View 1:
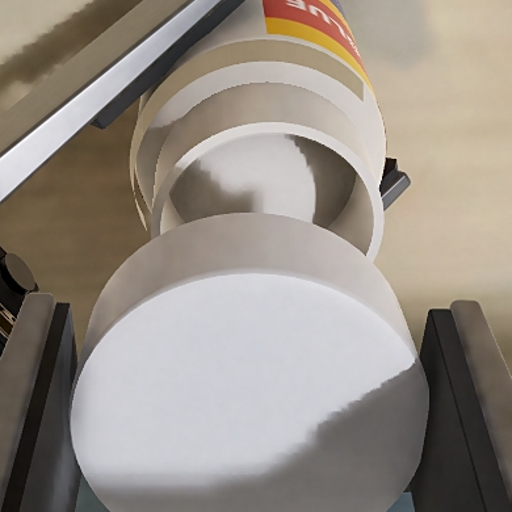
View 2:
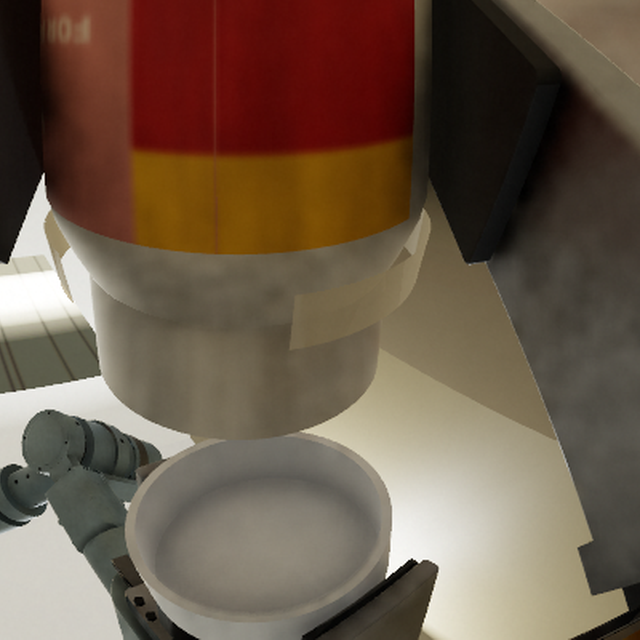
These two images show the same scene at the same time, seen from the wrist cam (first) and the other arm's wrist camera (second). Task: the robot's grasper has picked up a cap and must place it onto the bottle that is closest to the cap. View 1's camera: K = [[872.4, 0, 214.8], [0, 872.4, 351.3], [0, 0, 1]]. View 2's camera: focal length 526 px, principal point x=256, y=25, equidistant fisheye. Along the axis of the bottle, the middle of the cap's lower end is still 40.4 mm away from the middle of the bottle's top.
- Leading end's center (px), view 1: x=246, y=362
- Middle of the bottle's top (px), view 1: x=266, y=232
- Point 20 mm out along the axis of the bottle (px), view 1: x=271, y=290
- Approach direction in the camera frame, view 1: [0.00, -0.63, 0.77]
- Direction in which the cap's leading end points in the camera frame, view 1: [0.00, -0.52, 0.86]
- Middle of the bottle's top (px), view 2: x=238, y=351
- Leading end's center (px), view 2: x=256, y=514
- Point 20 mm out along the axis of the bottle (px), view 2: x=240, y=434
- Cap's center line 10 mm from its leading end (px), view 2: x=262, y=537
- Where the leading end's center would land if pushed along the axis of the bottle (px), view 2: x=256, y=365
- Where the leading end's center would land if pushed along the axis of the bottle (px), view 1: x=241, y=232
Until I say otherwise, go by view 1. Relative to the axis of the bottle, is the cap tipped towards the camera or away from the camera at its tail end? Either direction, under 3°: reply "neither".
Towards
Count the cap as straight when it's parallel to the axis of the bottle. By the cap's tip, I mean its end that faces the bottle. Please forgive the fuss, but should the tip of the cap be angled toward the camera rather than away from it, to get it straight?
Yes
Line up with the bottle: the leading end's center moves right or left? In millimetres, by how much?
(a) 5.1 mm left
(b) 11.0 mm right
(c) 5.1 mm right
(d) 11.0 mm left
c
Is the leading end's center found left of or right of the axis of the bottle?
Left
